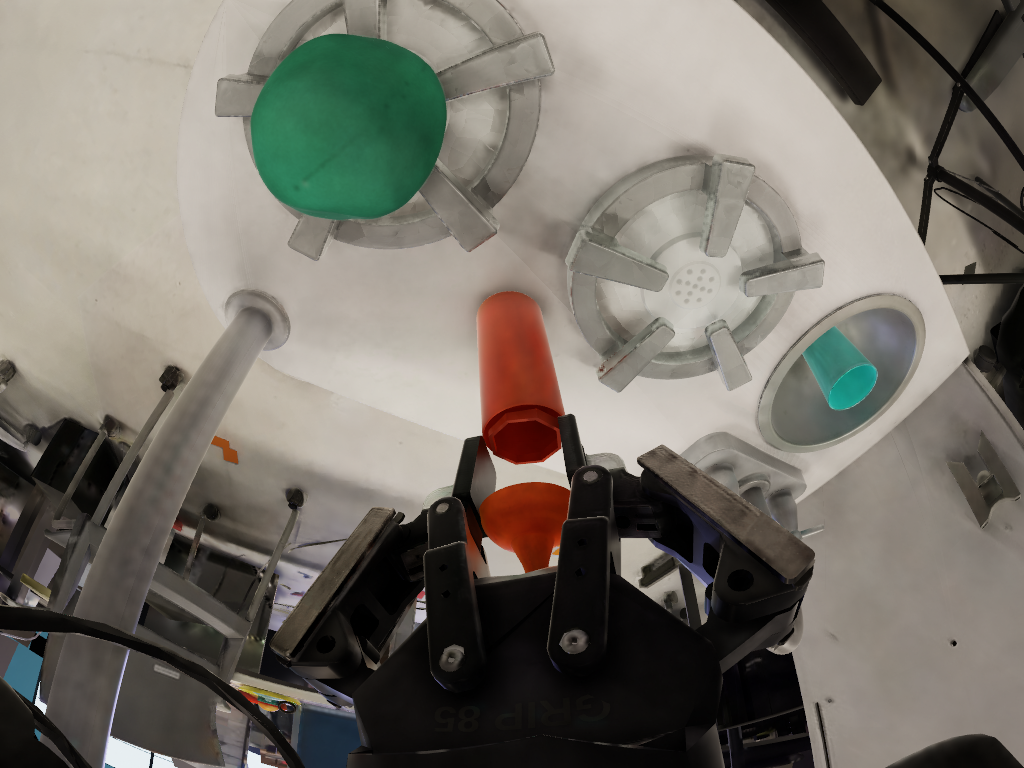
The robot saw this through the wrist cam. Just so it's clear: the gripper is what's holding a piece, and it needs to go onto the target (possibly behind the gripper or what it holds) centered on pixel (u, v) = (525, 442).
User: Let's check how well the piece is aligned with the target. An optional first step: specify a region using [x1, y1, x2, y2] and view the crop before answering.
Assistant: [360, 420, 630, 690]
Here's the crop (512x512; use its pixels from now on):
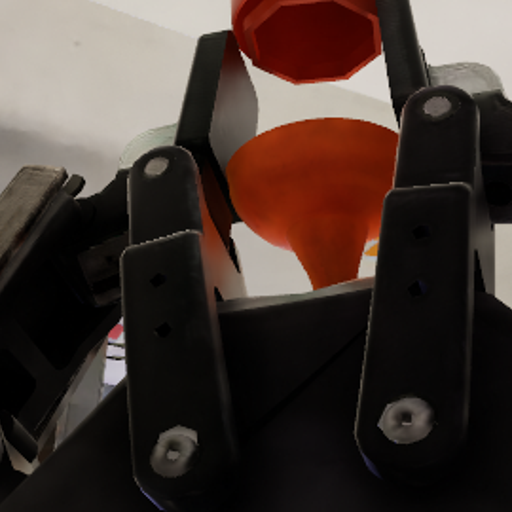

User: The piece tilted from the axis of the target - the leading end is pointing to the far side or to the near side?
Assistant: far side

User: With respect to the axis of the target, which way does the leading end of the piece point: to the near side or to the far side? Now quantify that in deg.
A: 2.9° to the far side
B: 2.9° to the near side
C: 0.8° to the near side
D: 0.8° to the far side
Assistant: A

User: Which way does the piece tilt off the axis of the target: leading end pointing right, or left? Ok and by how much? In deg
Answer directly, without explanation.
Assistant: 1.3° left
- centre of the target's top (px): (314, 42)
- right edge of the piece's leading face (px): (416, 165)
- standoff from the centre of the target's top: 3.06 cm
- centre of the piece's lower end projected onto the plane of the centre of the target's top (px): (315, 45)
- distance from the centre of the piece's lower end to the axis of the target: 0.08 cm
